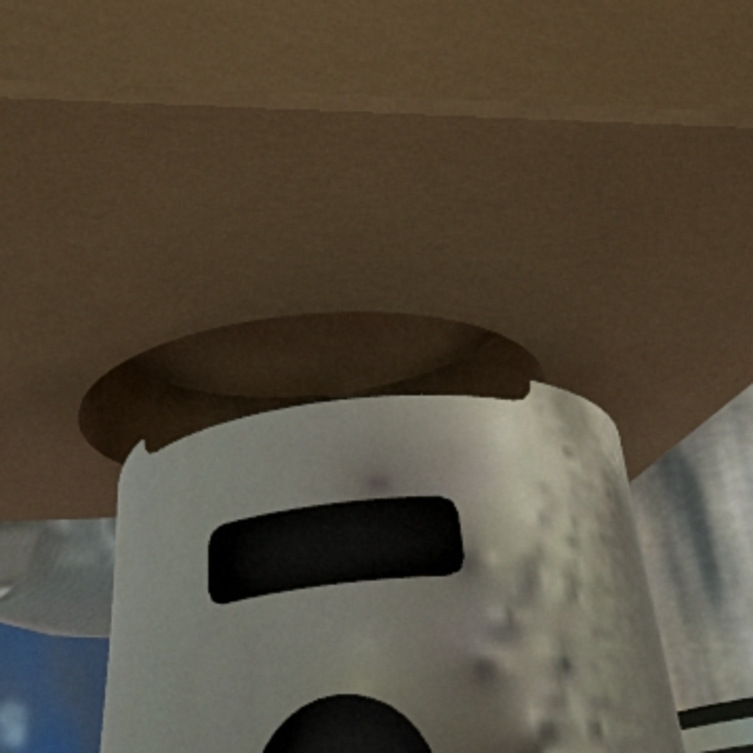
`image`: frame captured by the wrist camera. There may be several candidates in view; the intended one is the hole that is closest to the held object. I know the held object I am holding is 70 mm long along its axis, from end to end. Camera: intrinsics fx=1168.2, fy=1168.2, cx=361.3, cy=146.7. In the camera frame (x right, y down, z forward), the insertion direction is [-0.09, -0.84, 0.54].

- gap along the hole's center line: 10 mm
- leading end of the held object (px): (371,468)

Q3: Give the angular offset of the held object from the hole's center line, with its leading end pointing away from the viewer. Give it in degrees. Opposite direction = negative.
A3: 0
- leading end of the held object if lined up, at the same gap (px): (321,492)

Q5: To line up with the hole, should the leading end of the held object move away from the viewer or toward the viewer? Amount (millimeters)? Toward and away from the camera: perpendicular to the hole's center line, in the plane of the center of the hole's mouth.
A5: 7 mm away
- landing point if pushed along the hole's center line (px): (363,387)
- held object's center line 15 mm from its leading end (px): (380,608)

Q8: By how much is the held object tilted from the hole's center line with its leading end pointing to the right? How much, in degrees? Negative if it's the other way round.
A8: 1

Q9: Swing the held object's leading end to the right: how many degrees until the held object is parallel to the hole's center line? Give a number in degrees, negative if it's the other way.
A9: -1
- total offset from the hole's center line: 10 mm
